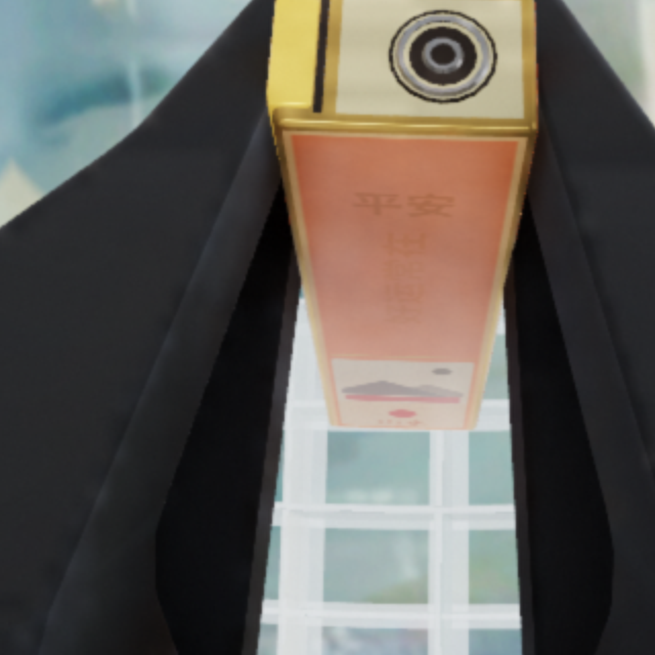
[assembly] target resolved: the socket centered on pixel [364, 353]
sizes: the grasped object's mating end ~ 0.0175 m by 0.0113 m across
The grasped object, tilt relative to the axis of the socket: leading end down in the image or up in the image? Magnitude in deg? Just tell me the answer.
Down, 6°

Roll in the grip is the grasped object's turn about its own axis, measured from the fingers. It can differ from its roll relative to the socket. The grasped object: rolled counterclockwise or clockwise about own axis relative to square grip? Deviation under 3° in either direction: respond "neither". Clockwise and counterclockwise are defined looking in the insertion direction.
neither

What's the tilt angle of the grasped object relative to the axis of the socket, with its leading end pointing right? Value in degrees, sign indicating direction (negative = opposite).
-7

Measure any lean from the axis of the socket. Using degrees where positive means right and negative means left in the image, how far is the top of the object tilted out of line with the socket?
7°

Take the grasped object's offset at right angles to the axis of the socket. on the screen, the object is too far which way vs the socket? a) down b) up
a

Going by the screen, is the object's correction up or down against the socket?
The correction is up on the screen.

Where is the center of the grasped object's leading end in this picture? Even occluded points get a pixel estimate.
[403, 386]

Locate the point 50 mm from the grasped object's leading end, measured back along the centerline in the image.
[404, 231]

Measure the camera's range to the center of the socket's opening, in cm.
17.9 cm

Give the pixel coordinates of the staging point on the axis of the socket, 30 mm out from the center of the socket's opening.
[323, 298]

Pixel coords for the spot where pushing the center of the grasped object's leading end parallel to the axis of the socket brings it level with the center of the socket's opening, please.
[415, 401]
